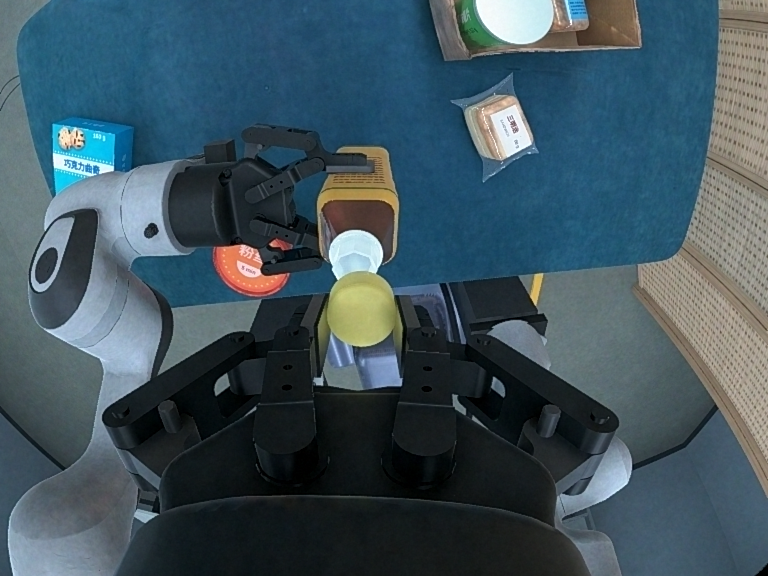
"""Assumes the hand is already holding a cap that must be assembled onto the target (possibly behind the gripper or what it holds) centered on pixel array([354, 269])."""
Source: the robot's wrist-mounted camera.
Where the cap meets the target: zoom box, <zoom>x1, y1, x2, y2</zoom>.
<zoom>300, 220, 440, 360</zoom>
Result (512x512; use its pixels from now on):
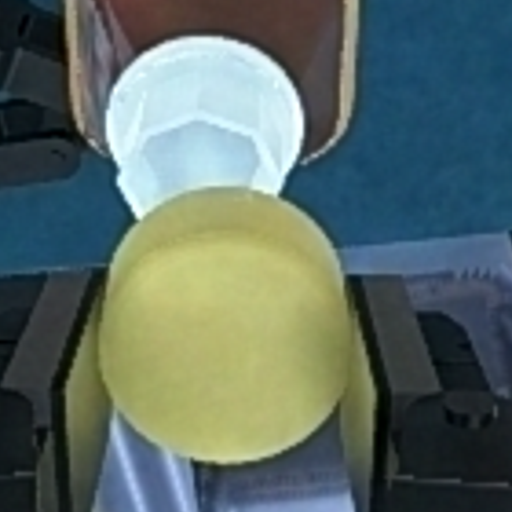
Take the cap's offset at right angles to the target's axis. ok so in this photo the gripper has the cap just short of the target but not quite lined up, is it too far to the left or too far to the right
too far to the right
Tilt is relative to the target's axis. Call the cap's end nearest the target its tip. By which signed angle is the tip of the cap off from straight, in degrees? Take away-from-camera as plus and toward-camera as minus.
+14°
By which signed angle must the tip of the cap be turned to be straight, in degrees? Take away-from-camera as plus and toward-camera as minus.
-14°
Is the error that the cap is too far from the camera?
No
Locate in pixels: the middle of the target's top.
(200, 182)
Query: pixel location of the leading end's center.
(225, 298)
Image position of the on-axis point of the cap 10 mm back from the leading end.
(225, 330)
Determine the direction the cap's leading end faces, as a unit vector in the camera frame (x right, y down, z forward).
[-0.06, -0.36, 0.93]
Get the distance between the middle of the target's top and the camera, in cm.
19.8 cm
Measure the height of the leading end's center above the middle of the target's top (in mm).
36
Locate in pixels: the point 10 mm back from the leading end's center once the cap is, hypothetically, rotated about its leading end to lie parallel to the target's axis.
(223, 347)
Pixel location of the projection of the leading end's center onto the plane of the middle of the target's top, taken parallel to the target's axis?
(230, 156)
